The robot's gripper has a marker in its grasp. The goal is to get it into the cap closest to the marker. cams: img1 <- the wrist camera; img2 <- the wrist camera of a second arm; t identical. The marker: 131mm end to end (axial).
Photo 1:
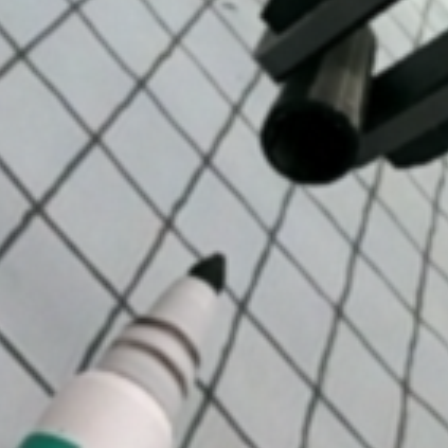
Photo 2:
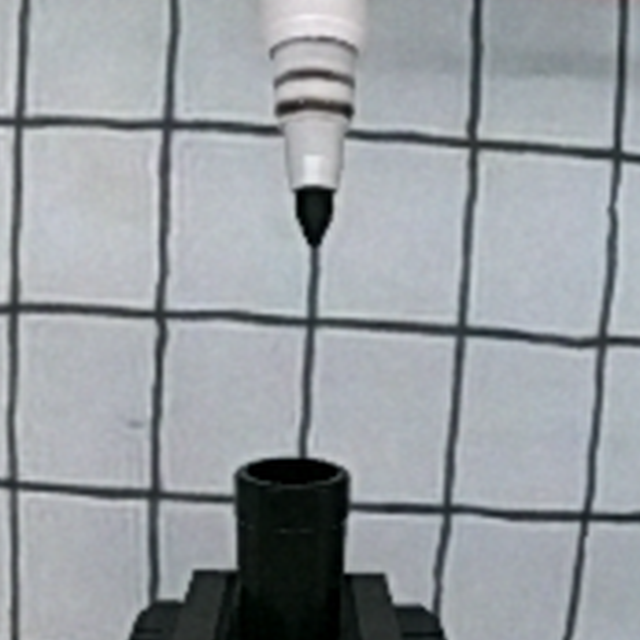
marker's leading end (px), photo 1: (220, 255)
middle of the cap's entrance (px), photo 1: (308, 145)
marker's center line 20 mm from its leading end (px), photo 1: (157, 355)
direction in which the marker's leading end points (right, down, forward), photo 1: [0.54, -0.54, 0.65]
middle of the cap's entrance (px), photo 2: (292, 470)
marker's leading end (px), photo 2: (314, 246)
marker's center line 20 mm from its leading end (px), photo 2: (314, 112)
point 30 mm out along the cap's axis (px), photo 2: (294, 252)
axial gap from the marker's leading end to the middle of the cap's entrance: 30.3 mm
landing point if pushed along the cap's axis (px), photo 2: (311, 456)
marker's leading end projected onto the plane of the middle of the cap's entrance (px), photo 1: (261, 156)
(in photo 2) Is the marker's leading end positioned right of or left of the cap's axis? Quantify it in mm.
2.7 mm right
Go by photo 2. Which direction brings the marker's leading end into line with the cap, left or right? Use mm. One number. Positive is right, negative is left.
-2.7
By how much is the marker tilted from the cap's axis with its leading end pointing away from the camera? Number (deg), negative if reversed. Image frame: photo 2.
-16.4
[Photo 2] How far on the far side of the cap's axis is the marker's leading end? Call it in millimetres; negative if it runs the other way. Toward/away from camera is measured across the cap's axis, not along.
7.9
